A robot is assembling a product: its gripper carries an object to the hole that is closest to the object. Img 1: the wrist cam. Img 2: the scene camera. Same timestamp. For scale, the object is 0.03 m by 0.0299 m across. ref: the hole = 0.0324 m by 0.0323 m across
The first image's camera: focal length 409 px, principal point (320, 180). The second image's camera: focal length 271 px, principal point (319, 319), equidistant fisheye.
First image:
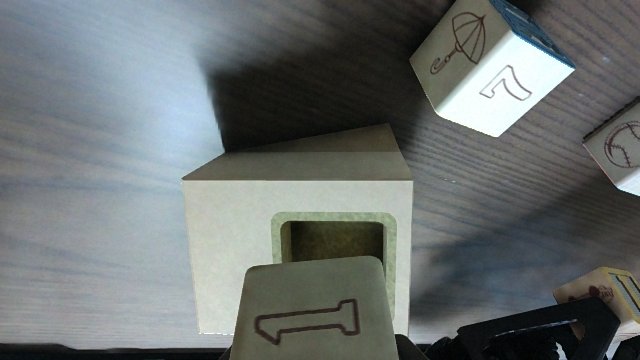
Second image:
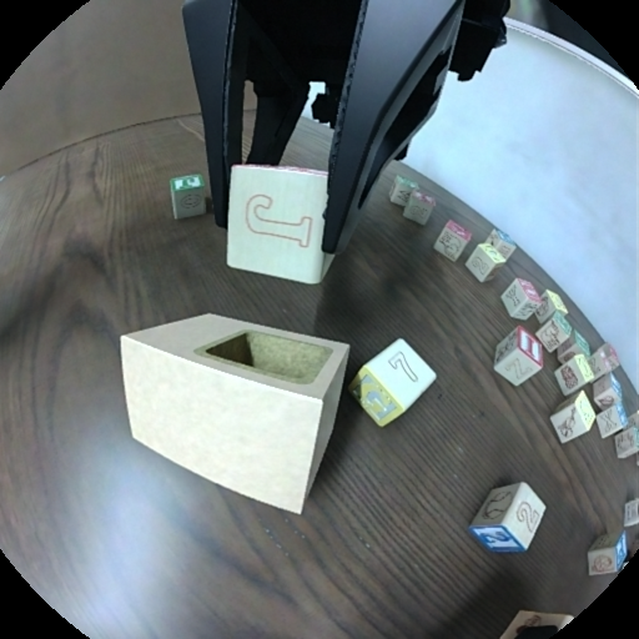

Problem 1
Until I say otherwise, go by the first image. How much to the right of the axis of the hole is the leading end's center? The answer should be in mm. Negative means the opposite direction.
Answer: -2.4
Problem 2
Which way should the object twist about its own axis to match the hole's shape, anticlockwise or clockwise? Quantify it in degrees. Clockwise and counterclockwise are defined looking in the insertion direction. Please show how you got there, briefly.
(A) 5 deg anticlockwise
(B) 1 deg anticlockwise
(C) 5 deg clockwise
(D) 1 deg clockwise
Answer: Across its leading end, its midline runs from (256, 309) to (383, 298)
Matched to the hole, that would run from (255, 306) to (383, 302)
So it's rolled about 5° anticlockwise
=> C
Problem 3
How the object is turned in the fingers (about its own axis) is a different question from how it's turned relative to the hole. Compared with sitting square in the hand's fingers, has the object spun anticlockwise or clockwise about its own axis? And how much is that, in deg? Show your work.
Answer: Across its leading end, its midline runs from (256, 309) to (383, 298)
Square in the fingers, that would run from (255, 305) to (383, 303)
So it's rolled about 6° anticlockwise
=> 6 deg anticlockwise
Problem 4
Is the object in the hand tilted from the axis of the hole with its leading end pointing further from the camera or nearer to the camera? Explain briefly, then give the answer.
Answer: If it were straight, the object would be seen about 32° from end-on
It's seen about 52° from end-on
Its back end leans 52 - 32 = 20° further from the camera, so its leading end points nearer to the camera
=> Nearer
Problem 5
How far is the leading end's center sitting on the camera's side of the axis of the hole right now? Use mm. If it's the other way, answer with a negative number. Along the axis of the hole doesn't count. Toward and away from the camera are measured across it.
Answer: +6.4
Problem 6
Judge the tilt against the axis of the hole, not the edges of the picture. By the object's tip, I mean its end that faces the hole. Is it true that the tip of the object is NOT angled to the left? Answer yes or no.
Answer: no
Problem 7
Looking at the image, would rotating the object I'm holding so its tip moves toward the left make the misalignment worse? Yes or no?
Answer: Yes
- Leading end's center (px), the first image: (319, 304)
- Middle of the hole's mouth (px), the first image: (333, 270)
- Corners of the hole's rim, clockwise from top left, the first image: (279, 220), (387, 221), (385, 318), (284, 315)
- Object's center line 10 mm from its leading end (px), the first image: (319, 342)
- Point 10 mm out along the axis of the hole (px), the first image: (331, 286)
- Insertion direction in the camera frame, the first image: [0.09, -0.25, 0.96]
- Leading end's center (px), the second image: (285, 259)
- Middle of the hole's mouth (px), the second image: (269, 350)
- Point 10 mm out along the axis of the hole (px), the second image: (273, 321)
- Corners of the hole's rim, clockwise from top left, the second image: (200, 351), (249, 331), (326, 348), (302, 380)
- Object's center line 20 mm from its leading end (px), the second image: (292, 200)
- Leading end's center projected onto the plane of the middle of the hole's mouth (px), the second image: (273, 344)
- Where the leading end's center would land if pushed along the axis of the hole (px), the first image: (328, 250)
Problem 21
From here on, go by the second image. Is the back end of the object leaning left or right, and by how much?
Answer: Left, 3°
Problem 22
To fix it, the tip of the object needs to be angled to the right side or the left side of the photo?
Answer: It needs to be angled to the left side.
